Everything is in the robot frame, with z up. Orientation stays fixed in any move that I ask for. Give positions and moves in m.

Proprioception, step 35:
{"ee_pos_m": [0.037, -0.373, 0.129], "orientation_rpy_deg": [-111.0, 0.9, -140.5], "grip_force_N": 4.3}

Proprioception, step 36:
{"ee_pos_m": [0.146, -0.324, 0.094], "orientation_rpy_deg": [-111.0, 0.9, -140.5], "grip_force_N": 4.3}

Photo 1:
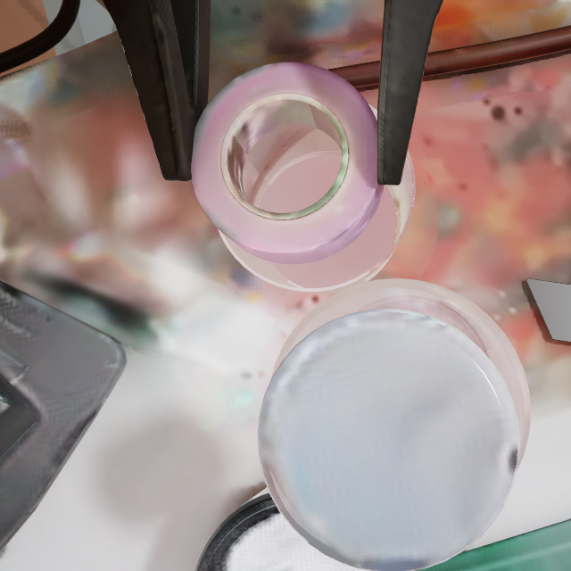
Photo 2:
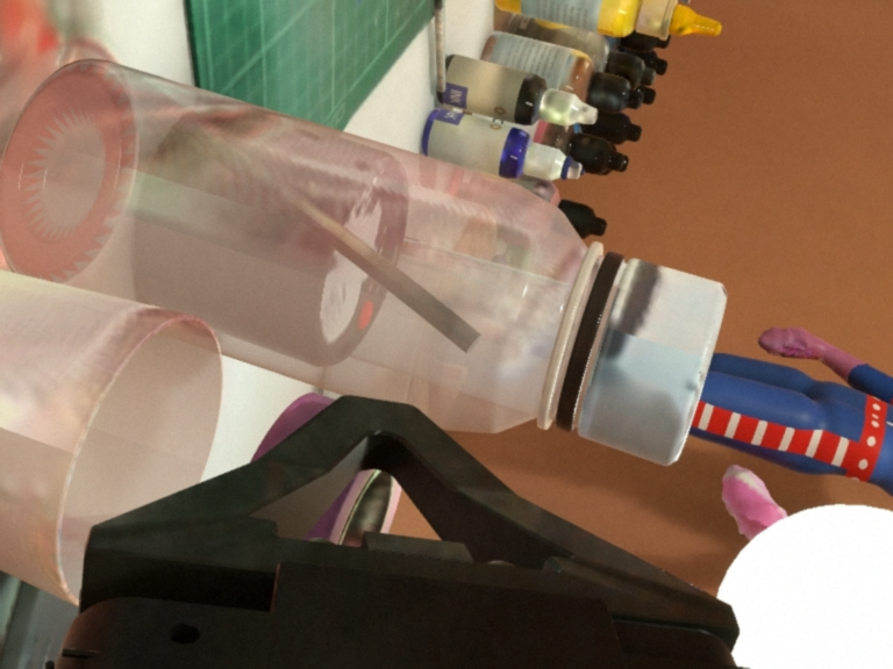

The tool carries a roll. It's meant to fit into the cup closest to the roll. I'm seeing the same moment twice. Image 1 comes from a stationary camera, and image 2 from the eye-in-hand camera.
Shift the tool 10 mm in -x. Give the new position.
[0.136, -0.324, 0.094]
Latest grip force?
4.3 N
